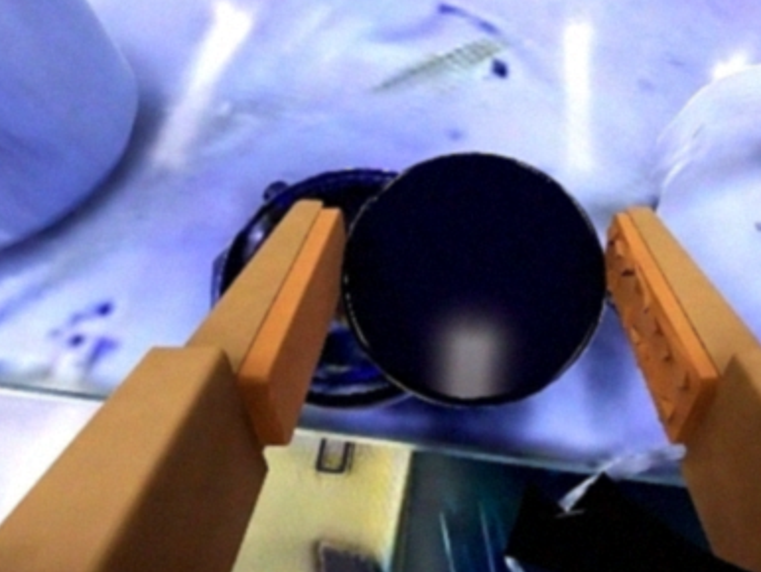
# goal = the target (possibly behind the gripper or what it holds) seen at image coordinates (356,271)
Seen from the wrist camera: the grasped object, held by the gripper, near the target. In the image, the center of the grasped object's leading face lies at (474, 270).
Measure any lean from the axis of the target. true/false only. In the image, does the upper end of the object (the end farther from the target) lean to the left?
true
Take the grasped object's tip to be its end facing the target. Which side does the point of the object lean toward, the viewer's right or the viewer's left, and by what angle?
The viewer's right, 3°
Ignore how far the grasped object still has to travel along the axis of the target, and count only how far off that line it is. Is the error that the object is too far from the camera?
No
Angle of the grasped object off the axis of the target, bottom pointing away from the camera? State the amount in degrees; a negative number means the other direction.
6
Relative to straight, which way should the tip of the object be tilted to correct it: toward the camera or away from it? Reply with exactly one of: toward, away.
toward
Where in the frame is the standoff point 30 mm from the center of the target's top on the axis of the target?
(324, 177)
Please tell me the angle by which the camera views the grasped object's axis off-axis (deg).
19
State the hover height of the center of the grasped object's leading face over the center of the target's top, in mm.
9.6
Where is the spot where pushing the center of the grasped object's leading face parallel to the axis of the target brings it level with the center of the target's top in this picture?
(470, 291)
